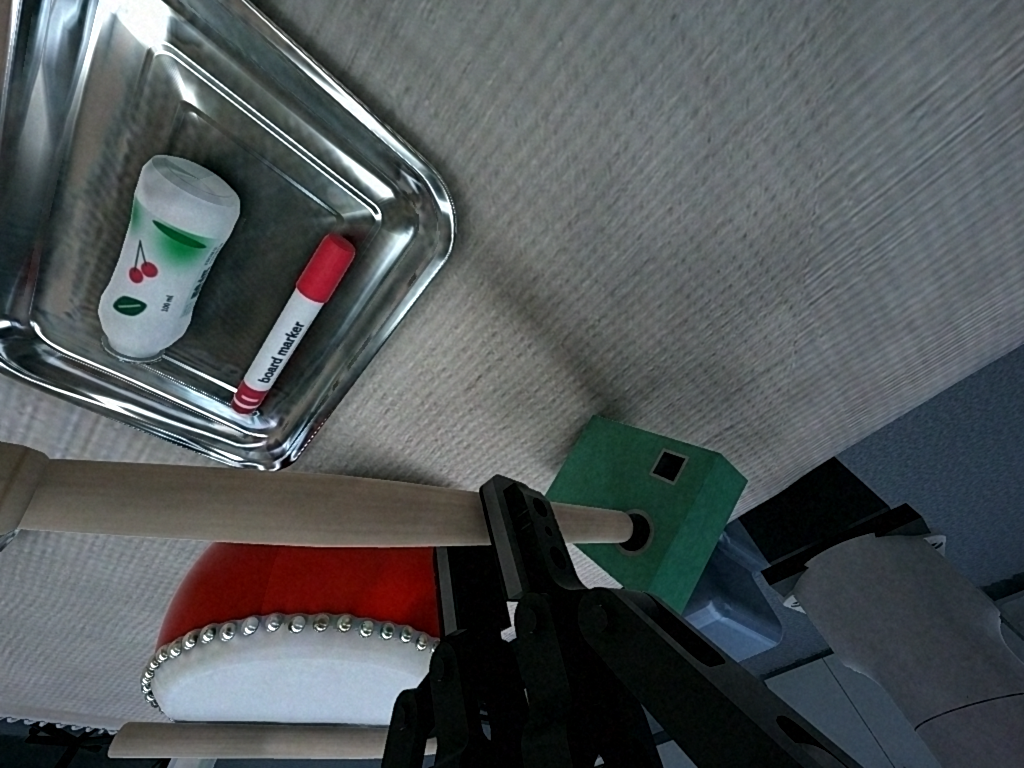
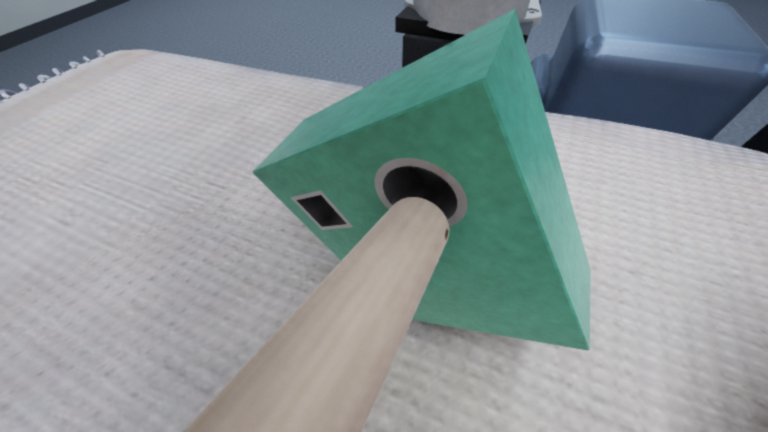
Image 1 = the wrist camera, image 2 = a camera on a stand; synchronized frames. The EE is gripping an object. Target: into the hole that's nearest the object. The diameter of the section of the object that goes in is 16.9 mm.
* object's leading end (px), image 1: (620,526)
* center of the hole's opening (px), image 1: (632,531)
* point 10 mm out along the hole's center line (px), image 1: (622,525)
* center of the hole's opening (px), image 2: (418,196)
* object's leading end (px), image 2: (419,223)
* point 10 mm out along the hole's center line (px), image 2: (405,223)
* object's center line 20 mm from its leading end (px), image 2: (391,265)
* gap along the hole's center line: 7.3 mm
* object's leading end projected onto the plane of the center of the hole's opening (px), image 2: (427,204)
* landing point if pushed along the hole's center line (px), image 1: (627,531)
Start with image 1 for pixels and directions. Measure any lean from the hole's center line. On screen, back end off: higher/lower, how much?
Lower, 11.3°
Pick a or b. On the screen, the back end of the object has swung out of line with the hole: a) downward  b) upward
a
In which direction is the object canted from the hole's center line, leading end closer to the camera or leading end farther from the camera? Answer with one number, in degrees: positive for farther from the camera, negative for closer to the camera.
20.1
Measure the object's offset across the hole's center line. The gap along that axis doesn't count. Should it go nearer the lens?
Yes
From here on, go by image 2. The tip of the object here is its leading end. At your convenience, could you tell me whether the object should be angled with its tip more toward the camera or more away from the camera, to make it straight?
Toward
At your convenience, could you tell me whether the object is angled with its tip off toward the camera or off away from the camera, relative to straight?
Away
